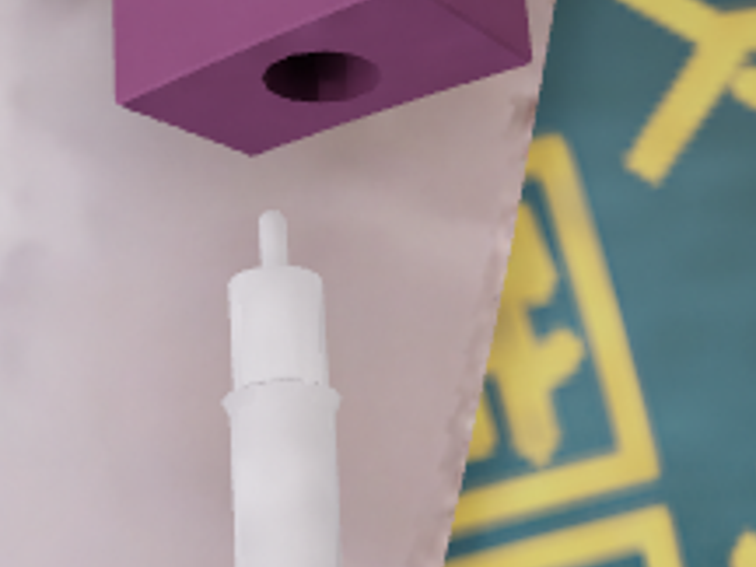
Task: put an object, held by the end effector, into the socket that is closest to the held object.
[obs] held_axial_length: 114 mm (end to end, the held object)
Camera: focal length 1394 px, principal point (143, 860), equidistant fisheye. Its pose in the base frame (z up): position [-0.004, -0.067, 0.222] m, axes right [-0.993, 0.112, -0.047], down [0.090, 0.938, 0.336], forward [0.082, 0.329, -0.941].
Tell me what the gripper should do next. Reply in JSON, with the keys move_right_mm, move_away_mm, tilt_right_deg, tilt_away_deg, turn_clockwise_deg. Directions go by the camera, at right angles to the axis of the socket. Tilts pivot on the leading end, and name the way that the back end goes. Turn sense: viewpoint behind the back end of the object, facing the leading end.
{"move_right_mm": 5.9, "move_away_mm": -0.9, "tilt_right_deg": -1, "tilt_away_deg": 4, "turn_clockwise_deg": 0}
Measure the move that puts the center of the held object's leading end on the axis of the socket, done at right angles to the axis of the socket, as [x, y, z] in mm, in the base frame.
[-5.9, 0.2, 1.2]
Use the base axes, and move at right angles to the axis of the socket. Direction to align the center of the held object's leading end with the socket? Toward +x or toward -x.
-x
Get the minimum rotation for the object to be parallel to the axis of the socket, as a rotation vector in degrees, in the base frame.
[-4, 1, -1]
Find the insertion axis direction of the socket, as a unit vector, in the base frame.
[-0.08, -0.97, -0.25]
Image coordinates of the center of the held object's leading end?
(271, 211)
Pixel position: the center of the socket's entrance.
(322, 77)
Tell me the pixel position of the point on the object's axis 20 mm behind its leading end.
(281, 389)
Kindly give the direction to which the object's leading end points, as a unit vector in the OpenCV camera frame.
[-0.03, -1.00, -0.01]
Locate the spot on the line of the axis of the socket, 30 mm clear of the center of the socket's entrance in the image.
(335, 340)
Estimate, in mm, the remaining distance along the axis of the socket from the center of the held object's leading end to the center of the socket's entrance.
15.3 mm
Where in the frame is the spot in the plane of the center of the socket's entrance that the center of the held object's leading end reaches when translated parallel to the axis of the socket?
(266, 83)
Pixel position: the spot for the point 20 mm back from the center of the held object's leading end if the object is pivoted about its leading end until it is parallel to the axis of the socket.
(278, 393)
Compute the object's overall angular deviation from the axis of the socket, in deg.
5
